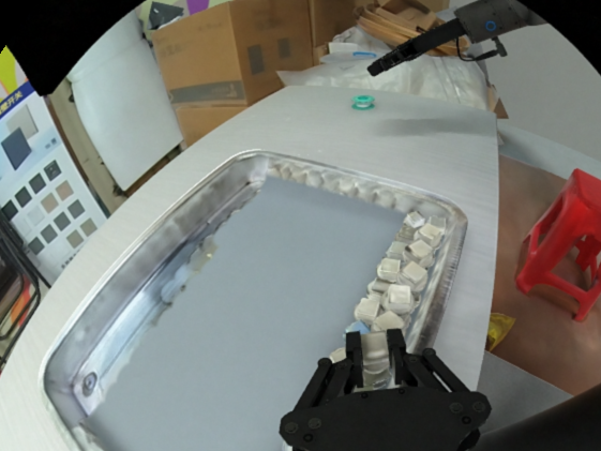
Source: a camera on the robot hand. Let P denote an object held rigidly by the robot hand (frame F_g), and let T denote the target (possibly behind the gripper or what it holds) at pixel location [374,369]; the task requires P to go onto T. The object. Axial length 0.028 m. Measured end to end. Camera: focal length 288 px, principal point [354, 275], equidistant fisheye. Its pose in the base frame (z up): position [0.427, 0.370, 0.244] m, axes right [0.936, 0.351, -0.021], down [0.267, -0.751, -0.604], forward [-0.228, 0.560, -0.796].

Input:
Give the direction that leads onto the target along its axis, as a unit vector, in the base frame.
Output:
[0.00, 0.00, -1.00]
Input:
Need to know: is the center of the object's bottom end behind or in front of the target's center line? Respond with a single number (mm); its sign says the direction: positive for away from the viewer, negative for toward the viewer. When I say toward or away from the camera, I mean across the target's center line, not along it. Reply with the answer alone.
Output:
-2.4
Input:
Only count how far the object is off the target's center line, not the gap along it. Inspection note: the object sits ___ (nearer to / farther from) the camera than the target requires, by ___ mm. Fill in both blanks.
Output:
Nearer to, 2.4 mm
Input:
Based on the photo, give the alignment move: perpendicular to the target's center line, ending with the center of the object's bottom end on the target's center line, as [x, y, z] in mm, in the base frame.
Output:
[1.2, 2.7, 0.0]
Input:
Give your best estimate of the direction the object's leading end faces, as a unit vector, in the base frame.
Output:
[0.02, -0.01, -1.00]
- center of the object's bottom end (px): [373, 361]
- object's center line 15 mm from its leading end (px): [373, 353]
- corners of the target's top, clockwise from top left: [357, 362], [382, 353], [392, 376], [367, 385]
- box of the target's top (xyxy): [357, 353, 392, 385]
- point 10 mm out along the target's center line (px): [375, 365]
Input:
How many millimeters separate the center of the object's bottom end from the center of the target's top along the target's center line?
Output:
Can't tell exactly at this size: probably 19 to 43 mm. A closer look would help.
